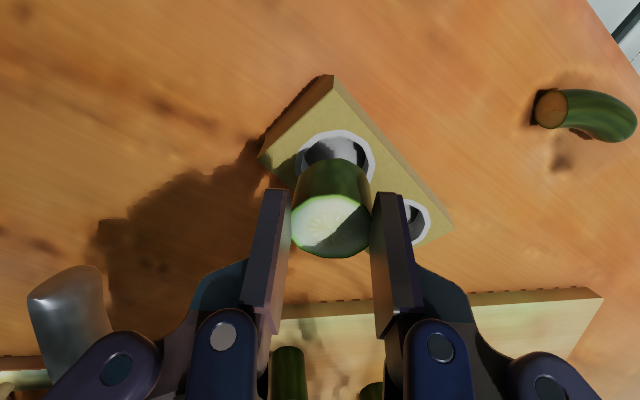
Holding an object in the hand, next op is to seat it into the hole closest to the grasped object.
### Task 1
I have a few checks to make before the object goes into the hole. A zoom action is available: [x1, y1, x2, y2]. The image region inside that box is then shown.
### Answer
[260, 90, 430, 260]
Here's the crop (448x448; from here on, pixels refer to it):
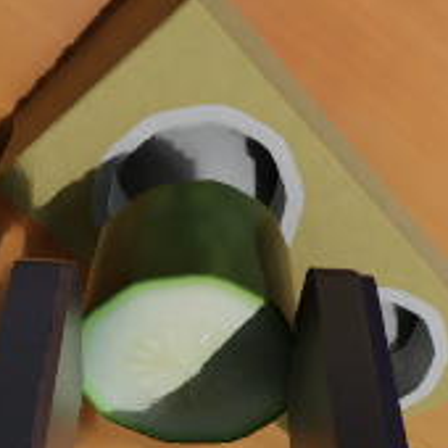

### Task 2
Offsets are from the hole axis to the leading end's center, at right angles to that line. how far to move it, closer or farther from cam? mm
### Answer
farther, 3 mm

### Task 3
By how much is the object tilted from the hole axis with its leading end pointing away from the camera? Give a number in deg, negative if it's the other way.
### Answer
+1

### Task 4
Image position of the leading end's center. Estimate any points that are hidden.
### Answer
(192, 267)

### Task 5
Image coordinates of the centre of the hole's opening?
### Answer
(197, 204)

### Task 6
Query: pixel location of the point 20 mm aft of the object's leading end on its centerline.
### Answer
(186, 353)

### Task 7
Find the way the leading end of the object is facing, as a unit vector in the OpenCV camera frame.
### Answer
[0.08, -0.61, 0.79]

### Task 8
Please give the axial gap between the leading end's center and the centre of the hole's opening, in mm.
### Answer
23 mm

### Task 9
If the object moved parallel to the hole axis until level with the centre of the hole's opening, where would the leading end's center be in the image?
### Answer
(195, 191)

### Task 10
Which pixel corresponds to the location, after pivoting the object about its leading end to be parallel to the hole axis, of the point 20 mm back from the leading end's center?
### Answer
(189, 355)
